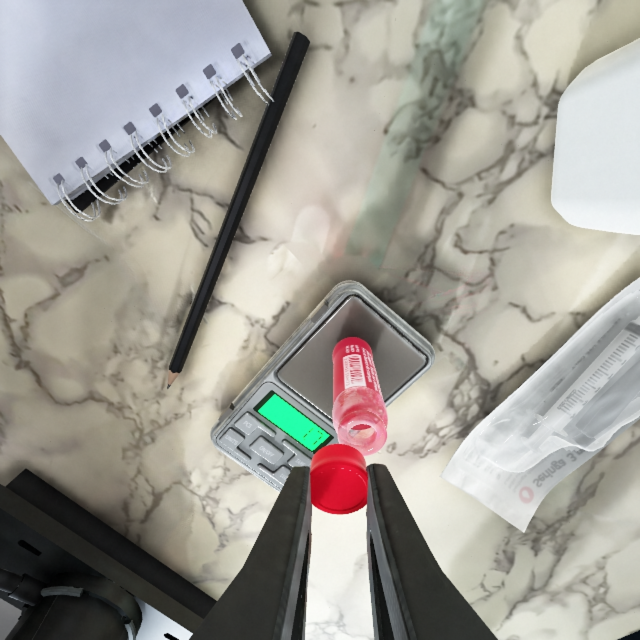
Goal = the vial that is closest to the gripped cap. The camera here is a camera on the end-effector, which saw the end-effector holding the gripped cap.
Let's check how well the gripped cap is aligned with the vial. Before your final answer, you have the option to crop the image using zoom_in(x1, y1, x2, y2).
zoom_in(240, 370, 420, 550)
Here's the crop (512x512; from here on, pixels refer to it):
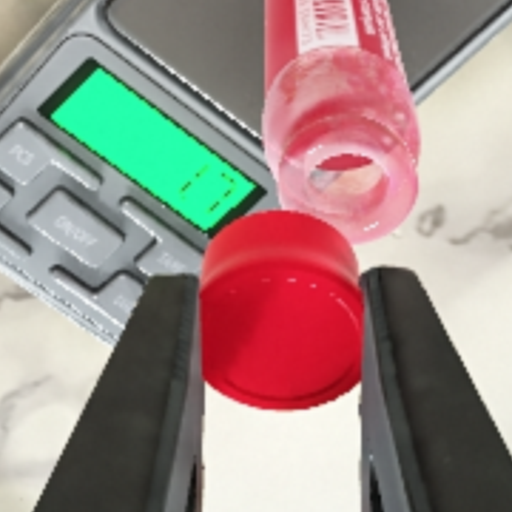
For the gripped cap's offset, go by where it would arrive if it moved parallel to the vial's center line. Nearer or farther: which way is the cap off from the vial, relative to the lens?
Farther
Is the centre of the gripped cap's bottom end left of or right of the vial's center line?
Left
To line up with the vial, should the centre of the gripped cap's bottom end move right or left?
Right
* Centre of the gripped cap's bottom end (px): (280, 271)
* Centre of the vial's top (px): (348, 192)
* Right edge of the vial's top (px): (420, 188)
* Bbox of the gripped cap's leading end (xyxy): [201, 207, 358, 332]
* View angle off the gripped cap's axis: 43°
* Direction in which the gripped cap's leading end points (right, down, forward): [0.04, -0.35, 0.94]
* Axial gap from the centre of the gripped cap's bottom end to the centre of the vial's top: 9.9 mm
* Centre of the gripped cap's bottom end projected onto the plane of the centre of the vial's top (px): (278, 206)
